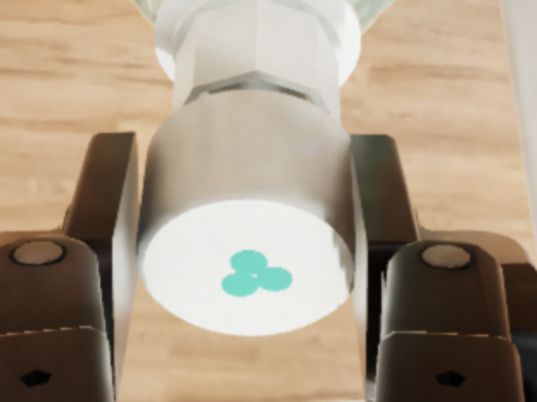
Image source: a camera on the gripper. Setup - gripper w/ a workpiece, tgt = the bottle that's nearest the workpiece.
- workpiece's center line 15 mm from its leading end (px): (249, 248)
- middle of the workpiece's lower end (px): (252, 169)
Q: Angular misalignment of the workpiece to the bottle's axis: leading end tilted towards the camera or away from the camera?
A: away
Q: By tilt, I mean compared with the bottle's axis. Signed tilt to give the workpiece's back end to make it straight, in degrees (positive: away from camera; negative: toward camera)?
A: +4°
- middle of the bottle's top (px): (255, 132)
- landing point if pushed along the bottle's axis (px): (254, 132)
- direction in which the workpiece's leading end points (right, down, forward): [0.00, -0.72, 0.69]
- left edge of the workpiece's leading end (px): (146, 165)
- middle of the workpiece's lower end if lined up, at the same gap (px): (254, 169)
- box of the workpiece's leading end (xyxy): [146, 89, 358, 239]
